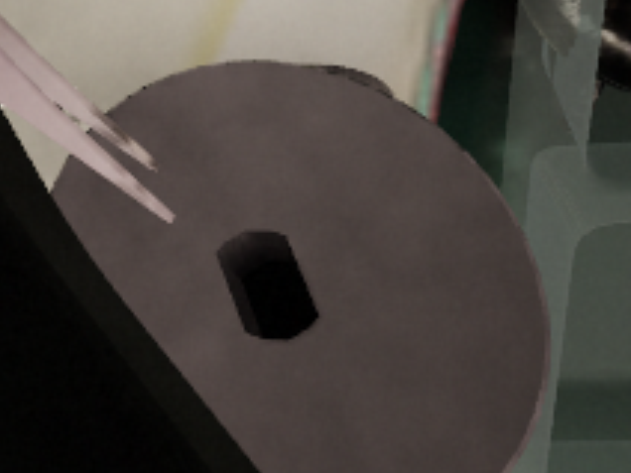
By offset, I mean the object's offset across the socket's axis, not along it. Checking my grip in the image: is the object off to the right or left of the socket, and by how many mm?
Left, 5.5 mm
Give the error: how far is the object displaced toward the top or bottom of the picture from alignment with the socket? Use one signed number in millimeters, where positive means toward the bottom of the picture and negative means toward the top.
-6.0 mm
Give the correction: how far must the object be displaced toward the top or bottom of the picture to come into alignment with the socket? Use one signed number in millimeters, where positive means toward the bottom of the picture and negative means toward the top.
+6.0 mm
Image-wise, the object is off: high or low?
High
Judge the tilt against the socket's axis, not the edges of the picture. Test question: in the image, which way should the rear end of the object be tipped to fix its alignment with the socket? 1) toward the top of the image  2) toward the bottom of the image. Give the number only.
2
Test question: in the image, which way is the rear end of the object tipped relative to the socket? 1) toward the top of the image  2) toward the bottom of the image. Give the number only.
1
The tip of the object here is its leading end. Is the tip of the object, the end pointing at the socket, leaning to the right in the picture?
Yes
